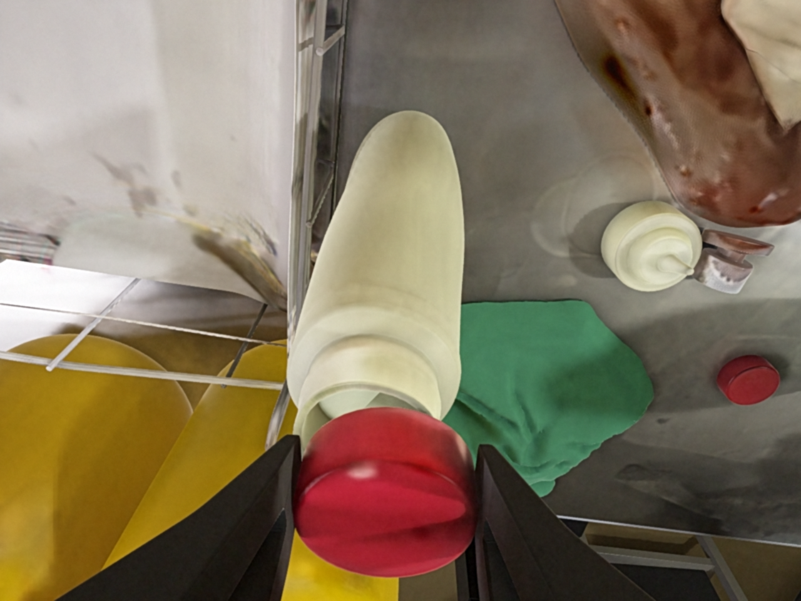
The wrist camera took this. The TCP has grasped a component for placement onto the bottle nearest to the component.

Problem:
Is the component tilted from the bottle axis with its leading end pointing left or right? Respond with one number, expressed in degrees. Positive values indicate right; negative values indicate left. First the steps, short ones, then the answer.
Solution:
Leading end at [388, 471]
10 mm back along its center line: [385, 509]
If it were straight, that would be at [385, 509]
The difference has a component of 0.1 px left
At about 4.84 px/mm, that's 0.1 / 4.84 = 0.0 mm
Its back end leans asin(0.0 / 10) = 0° that way
Answer: 0
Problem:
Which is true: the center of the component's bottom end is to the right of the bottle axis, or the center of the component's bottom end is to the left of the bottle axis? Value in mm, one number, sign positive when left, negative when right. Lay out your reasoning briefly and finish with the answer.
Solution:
Leading end at [388, 471], bottle at [365, 441]
Gap along the axis ≈ 2.3 mm
Pushed straight on, it lands at [388, 463]
Its miss has a component of 24.7 px right
Scale that way ≈ 4.44 px/mm
Offset = 24.7 / 4.44 = 5.6 mm
Answer: -5.6
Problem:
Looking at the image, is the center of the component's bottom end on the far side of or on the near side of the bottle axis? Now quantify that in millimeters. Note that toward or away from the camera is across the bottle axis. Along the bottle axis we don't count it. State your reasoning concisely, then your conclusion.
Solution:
Leading end at [388, 471], bottle at [365, 441]
Gap along the axis ≈ 2.3 mm
Pushed straight on, it lands at [388, 463]
Its miss has a component of 19.5 px to the far side
Scale that way ≈ 3.22 px/mm
Offset = 19.5 / 3.22 = 6.1 mm
Answer: 6.1 mm to the far side
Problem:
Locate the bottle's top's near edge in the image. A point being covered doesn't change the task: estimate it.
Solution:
[369, 382]
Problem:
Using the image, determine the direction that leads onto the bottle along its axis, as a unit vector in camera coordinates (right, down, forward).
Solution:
[0.03, -0.48, 0.88]
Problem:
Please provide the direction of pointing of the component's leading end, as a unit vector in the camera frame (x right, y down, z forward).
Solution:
[0.03, -0.50, 0.87]
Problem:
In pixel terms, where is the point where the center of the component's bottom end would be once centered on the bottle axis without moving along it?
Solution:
[364, 449]
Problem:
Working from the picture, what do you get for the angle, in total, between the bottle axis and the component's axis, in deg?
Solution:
1
